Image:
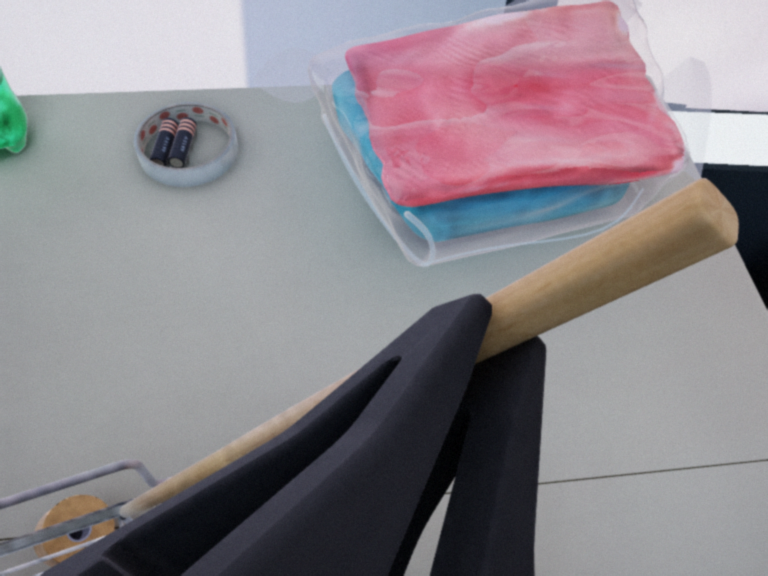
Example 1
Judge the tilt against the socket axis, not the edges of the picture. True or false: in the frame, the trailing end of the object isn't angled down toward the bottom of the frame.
True
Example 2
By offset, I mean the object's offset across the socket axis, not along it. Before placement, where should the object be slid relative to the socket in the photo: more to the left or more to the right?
It should be slid more to the left.
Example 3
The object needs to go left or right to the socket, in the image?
Left
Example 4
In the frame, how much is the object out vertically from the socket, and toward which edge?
1 mm, toward the bottom edge
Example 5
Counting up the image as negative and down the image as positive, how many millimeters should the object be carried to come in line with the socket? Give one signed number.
-1 mm
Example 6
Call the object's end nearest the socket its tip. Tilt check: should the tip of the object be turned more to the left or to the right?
right
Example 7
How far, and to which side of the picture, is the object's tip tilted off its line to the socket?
4° to the left
